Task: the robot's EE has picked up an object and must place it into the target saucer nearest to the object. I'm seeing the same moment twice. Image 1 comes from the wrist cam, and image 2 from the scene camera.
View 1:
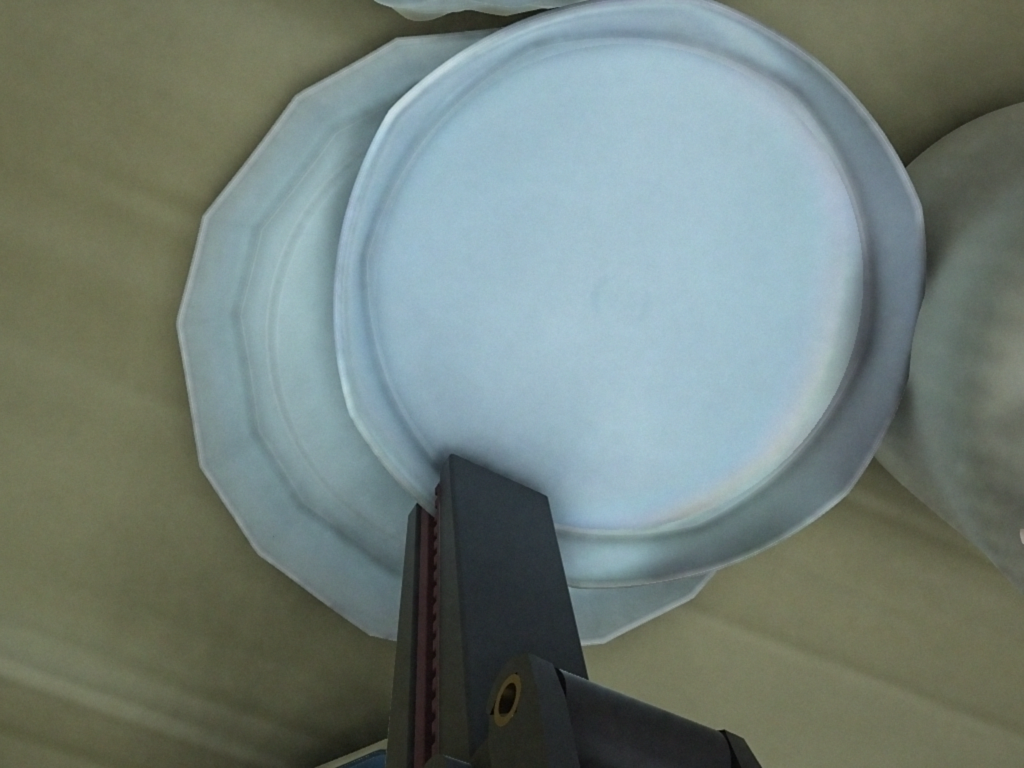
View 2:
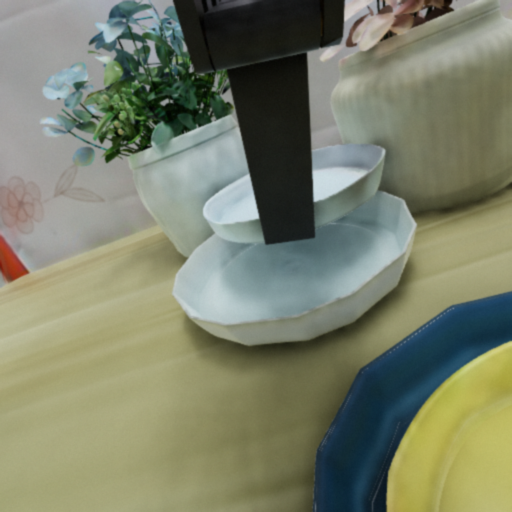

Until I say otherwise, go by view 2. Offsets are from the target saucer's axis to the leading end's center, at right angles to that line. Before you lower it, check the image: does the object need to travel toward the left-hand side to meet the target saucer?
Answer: Yes

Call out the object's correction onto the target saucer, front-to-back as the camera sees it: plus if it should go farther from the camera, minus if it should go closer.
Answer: -23.2 mm
